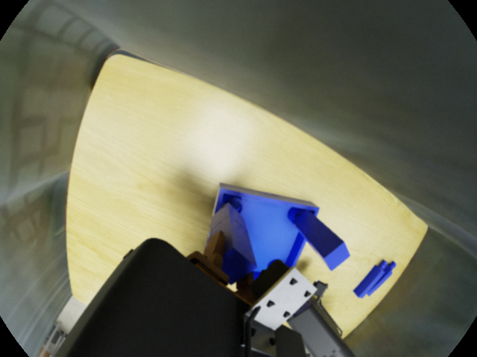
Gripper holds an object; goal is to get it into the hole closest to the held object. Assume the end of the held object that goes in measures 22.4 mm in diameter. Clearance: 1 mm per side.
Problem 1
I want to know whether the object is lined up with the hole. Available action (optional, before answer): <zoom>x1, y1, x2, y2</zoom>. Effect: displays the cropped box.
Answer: <zoom>190, 170, 290, 270</zoom>
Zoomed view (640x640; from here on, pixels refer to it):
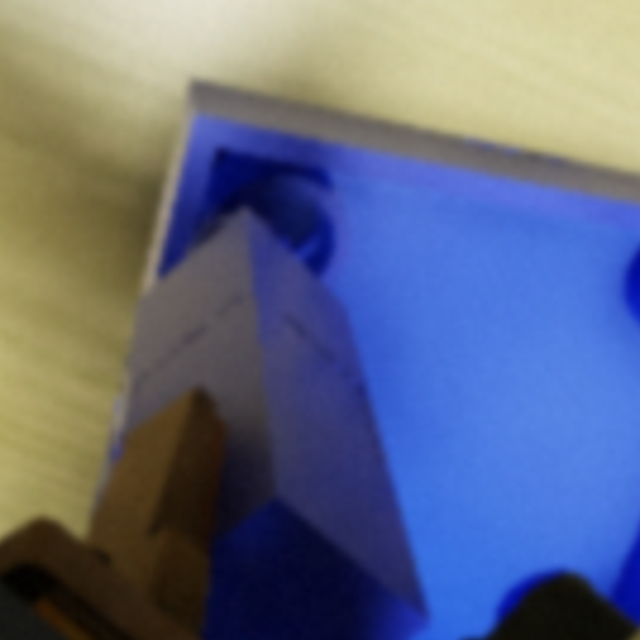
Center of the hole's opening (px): (279, 243)
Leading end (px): (237, 255)
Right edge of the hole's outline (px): (335, 231)
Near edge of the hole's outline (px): (269, 191)
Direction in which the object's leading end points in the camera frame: [-0.09, -0.23, 0.97]
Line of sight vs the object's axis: 23°
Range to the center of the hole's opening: 26.5 cm
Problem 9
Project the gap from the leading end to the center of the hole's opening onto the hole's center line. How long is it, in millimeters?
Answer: Unclear at this size: probably 0 to 17 mm. A closer look would help.
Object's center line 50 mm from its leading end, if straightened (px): (255, 363)
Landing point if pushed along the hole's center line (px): (237, 253)
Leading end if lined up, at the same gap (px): (280, 244)
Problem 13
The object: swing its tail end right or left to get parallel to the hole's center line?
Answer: Right
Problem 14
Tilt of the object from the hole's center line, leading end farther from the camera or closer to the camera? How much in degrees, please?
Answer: 0°
